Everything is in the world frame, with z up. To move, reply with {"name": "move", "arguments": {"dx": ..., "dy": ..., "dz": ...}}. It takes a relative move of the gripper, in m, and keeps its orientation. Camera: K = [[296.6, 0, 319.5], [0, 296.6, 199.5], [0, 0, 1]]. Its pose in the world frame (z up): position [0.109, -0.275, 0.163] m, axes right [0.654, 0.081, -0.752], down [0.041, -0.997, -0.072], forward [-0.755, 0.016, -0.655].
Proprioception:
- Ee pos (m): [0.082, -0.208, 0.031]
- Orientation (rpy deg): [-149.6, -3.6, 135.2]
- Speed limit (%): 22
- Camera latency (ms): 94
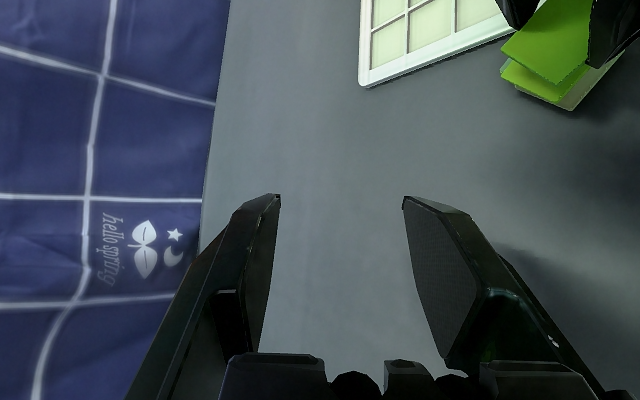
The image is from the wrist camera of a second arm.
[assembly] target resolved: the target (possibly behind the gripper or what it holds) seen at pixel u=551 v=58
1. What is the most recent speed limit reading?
22%
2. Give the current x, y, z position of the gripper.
[0.082, -0.208, 0.031]
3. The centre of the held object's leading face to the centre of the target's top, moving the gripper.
{"name": "move", "arguments": {"dx": -0.005, "dy": -0.001, "dz": -0.013}}
